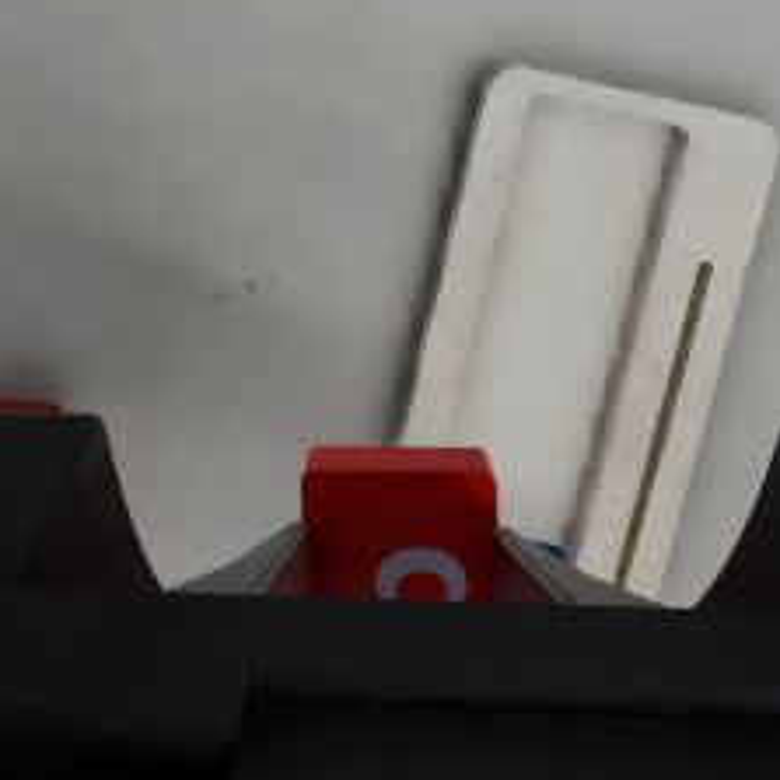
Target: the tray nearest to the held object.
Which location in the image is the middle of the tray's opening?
[551, 342]
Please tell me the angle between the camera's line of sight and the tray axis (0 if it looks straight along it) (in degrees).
27
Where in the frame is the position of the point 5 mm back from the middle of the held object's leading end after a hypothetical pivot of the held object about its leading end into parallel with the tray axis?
[399, 561]
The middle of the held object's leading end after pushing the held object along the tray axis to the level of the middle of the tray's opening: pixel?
[394, 408]
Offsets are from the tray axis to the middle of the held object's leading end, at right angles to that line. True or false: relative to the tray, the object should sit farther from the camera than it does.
False
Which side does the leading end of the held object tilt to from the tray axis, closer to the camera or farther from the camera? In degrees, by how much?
7 deg farther
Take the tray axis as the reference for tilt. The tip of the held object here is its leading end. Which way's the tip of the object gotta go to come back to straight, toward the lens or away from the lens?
Toward
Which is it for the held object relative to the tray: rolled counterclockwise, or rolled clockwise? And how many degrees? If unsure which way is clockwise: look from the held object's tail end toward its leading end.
14 deg counterclockwise
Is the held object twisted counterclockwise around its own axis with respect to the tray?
yes
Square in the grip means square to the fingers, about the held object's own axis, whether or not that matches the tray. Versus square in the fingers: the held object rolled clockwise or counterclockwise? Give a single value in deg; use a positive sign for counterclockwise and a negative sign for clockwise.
1
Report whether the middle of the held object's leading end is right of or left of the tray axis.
left
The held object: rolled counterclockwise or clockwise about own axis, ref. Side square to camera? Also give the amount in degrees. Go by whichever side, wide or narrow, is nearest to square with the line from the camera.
1 deg clockwise
